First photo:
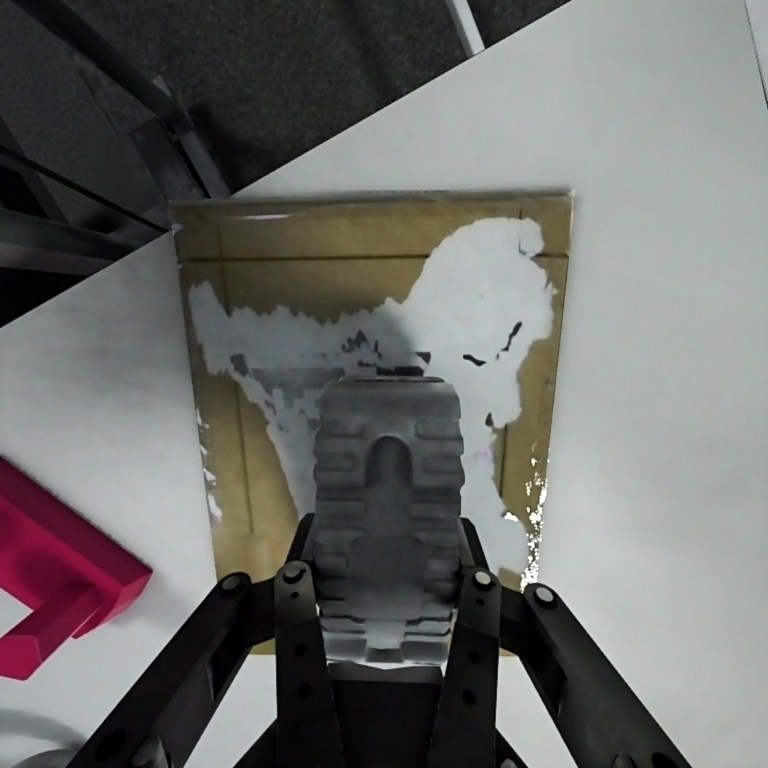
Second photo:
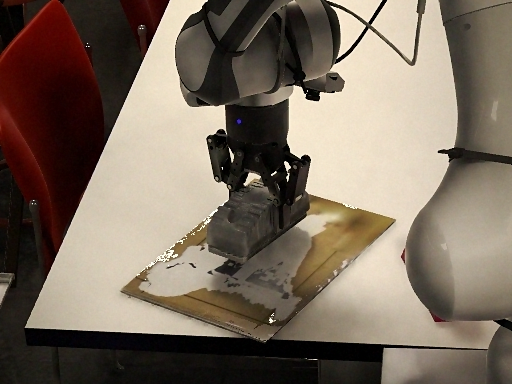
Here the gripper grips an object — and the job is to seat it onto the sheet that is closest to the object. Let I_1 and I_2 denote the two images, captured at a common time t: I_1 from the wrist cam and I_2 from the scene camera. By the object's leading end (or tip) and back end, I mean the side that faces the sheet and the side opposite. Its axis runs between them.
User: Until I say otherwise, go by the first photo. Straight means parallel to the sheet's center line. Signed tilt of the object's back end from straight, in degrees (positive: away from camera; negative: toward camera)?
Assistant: +4°
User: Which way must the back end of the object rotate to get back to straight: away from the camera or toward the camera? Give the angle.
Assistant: Toward the camera, 4°
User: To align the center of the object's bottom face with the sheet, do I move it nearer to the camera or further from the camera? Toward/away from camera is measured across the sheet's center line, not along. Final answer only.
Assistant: nearer
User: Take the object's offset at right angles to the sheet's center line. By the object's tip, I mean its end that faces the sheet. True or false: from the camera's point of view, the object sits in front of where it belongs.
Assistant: False
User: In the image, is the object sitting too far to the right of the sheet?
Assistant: Yes
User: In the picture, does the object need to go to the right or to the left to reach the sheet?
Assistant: It needs to go to the left.
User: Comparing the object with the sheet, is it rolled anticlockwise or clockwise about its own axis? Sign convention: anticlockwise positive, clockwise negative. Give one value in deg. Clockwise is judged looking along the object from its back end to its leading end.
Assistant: -1
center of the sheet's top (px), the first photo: (371, 461)
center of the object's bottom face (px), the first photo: (389, 498)
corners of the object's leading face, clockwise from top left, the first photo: (336, 373), (448, 376), (432, 599), (341, 597)
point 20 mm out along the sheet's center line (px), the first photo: (369, 478)
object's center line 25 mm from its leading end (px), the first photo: (389, 531)
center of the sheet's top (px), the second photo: (260, 253)
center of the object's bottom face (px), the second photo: (258, 233)
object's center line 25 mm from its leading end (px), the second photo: (257, 215)
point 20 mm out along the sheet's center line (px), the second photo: (259, 240)
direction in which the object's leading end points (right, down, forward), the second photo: [0.02, 0.88, 0.48]
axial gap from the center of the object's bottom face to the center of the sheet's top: 19.5 mm
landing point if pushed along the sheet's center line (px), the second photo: (259, 246)
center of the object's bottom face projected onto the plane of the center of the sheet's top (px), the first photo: (389, 480)
